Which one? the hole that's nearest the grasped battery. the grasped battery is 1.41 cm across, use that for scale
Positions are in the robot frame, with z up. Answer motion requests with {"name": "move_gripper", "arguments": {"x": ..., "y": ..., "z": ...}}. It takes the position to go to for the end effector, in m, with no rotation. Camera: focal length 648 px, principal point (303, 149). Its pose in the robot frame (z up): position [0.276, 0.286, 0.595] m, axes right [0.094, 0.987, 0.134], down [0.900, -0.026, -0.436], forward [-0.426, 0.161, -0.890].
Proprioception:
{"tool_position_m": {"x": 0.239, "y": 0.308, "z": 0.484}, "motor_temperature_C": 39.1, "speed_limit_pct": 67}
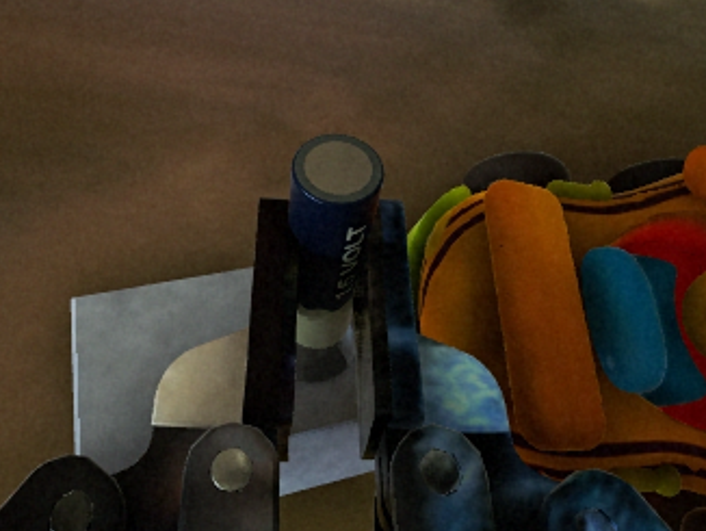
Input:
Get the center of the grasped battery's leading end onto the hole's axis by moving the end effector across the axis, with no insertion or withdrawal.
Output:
{"name": "move_gripper", "arguments": {"x": 0.242, "y": 0.306, "z": 0.485}}

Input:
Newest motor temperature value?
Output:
39.1 C

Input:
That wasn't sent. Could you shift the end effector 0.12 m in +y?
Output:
{"name": "move_gripper", "arguments": {"x": 0.239, "y": 0.428, "z": 0.484}}
